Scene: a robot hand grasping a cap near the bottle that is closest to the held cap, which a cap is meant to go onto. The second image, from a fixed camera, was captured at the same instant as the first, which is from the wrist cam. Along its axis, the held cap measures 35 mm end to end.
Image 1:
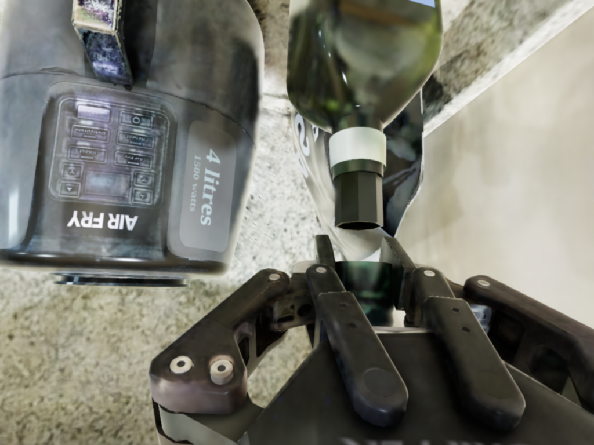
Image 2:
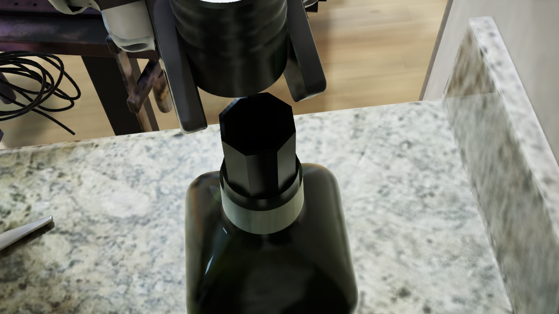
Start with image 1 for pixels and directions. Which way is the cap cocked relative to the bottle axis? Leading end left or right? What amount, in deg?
0°

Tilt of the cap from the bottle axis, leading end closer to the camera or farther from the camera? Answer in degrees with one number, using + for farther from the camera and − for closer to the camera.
0

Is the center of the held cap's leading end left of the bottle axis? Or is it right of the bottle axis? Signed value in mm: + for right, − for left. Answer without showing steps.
0

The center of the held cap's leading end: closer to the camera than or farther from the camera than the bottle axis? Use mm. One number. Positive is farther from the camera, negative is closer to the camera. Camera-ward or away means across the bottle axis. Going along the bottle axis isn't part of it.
-11

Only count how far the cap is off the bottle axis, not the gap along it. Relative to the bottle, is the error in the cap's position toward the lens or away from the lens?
Toward the lens

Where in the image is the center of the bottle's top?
(358,226)

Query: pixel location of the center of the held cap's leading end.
(359,263)

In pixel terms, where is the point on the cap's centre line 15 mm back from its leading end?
(359,295)

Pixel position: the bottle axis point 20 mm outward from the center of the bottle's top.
(359,263)

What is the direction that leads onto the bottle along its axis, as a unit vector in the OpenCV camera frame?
[0.03, -0.98, 0.22]

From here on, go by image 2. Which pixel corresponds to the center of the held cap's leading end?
(235,56)

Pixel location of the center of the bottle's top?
(256,122)

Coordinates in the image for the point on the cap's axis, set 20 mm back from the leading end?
(229,7)

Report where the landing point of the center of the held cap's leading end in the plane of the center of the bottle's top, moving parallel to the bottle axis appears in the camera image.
(240,99)

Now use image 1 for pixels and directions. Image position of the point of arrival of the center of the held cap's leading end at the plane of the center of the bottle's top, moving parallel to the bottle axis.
(358,221)

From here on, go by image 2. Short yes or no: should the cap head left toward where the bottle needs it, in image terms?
No

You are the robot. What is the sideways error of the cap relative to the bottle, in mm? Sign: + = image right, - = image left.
-4 mm
